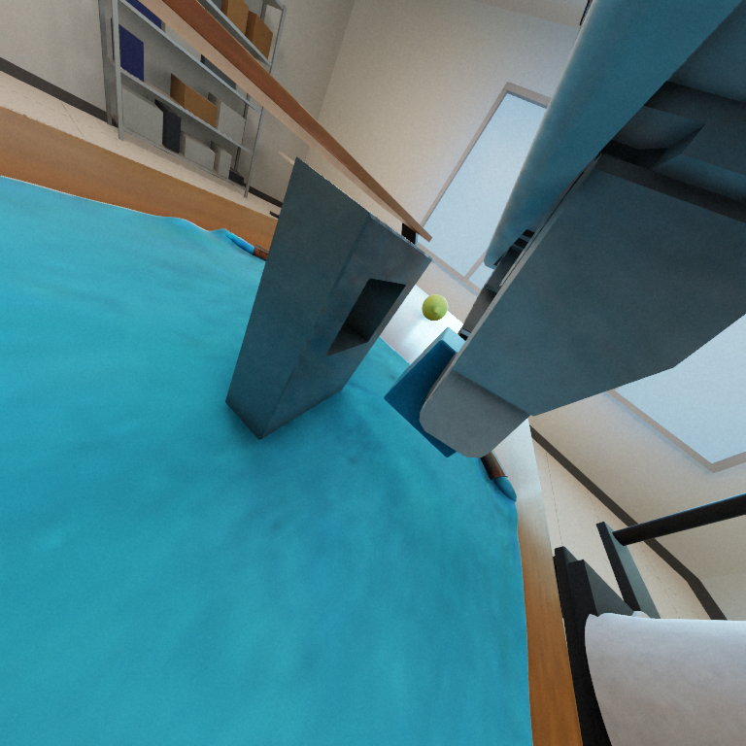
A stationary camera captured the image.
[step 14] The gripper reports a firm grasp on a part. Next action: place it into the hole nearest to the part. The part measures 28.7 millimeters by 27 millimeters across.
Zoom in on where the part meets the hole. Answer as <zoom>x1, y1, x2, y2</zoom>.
<zoom>270, 220, 480, 430</zoom>
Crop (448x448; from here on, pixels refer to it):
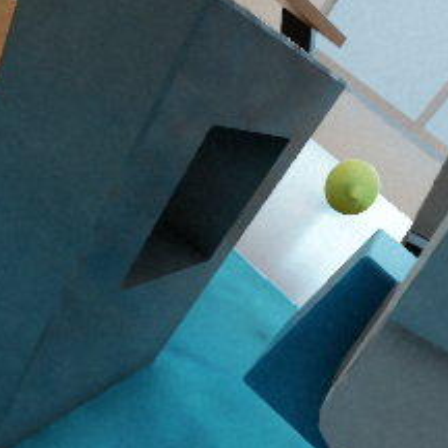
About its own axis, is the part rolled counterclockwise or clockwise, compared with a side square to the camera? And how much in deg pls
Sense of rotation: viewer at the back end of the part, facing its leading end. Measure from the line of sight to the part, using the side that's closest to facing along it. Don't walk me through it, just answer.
Counterclockwise, 19 degrees
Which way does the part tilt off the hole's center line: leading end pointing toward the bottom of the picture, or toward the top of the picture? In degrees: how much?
Up, 1 degree
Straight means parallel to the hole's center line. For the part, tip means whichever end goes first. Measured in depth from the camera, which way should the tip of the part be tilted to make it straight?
Away from the camera
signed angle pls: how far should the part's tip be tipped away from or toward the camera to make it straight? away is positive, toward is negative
+6°
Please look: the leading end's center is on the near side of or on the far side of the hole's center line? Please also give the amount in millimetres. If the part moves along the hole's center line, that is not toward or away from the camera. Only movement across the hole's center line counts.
Far side, 2.3 mm
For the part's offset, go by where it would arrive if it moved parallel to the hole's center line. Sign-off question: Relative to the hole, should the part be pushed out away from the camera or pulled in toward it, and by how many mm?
In toward the camera, 2.3 mm
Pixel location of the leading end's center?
[315, 297]
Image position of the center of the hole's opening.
[210, 210]
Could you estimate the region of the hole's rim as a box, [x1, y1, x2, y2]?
[116, 124, 291, 292]
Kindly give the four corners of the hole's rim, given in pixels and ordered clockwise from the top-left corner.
[212, 124], [291, 138], [208, 260], [116, 292]
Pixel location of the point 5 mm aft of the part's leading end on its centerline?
[337, 317]
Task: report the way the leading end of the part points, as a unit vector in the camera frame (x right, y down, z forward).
[-0.73, -0.68, 0.06]
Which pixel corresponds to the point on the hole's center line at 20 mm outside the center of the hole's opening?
[297, 286]
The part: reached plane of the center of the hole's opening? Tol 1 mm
No
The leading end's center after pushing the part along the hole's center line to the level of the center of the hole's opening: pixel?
[215, 210]
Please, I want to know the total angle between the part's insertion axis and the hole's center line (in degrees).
6 degrees
